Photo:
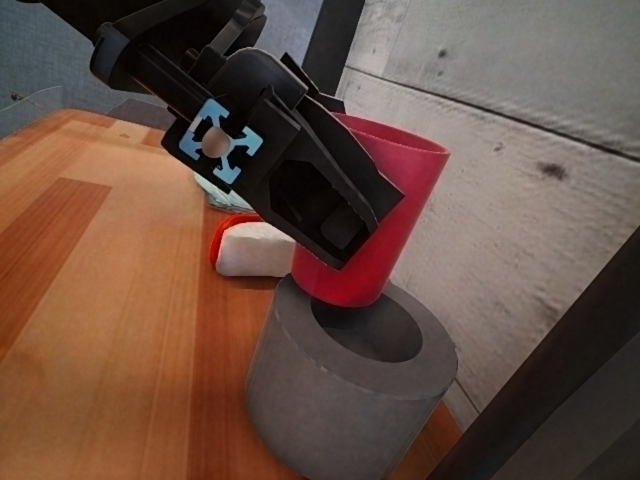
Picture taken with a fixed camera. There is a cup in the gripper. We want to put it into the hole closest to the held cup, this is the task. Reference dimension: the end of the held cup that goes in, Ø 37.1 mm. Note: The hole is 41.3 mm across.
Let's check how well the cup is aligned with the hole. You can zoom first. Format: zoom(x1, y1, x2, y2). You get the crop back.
zoom(180, 130, 530, 480)
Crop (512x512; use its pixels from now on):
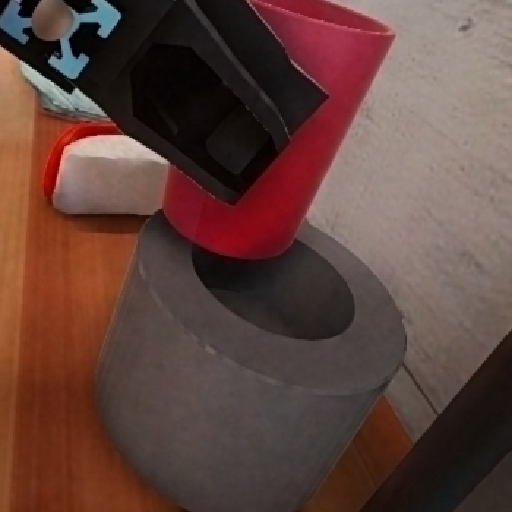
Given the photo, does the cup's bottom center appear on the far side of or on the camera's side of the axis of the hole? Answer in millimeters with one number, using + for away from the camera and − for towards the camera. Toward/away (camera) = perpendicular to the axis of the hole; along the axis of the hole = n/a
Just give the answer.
7
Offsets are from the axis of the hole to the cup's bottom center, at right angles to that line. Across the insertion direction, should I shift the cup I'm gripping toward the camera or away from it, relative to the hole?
I should shift it toward the camera.
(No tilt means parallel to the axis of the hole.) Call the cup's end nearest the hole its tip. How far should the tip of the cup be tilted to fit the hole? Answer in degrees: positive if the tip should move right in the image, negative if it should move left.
-3.1°
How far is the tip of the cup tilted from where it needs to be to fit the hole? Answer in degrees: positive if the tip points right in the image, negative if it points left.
+3.1°
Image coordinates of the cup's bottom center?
[227, 218]
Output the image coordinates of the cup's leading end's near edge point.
[208, 252]
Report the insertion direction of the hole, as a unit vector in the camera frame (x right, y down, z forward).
[-0.31, 0.86, 0.41]
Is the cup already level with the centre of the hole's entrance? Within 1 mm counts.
No
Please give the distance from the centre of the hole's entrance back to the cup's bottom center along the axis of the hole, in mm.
5 mm
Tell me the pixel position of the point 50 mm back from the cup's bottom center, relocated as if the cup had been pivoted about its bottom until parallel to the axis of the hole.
[304, 27]
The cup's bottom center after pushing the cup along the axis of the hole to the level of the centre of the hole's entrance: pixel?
[221, 233]
